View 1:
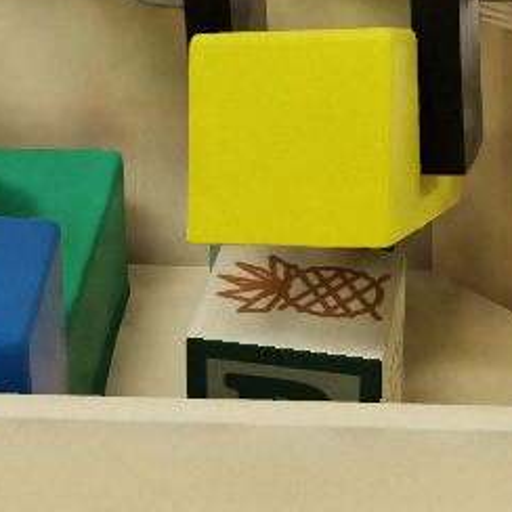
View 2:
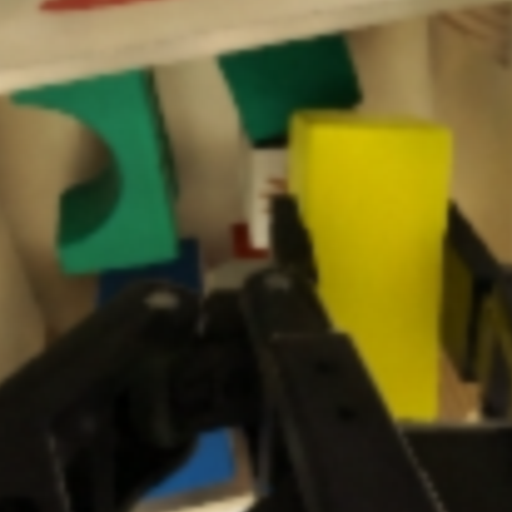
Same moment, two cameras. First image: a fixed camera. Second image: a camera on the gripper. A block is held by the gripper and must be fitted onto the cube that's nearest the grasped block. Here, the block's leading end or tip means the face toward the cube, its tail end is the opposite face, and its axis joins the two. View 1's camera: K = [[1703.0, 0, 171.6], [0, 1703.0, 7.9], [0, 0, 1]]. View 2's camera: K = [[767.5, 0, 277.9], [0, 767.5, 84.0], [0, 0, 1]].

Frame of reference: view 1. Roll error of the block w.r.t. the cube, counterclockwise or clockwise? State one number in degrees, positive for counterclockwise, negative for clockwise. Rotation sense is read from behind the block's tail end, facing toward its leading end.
-3
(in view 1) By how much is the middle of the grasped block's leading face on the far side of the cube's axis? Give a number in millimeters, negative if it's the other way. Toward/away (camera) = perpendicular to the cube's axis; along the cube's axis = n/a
-2.9
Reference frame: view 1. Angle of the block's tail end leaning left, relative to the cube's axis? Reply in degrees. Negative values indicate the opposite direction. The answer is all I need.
+1
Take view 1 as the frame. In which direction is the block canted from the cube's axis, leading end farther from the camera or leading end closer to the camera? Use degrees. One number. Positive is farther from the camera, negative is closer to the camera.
-24
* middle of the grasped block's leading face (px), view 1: (335, 222)
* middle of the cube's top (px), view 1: (299, 291)
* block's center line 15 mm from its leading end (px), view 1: (333, 122)
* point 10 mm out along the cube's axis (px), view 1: (298, 236)
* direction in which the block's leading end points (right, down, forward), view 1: [0.02, 1.00, -0.01]
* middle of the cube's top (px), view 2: (312, 197)
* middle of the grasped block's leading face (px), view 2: (348, 237)
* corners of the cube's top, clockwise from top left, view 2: (251, 148), (377, 140), (367, 241), (250, 251)
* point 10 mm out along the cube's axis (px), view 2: (320, 221)
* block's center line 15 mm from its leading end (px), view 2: (358, 255)
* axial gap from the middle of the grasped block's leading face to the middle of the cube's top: 14.3 mm
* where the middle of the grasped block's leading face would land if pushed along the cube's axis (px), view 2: (335, 201)
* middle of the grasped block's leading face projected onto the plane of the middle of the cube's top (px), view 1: (335, 302)
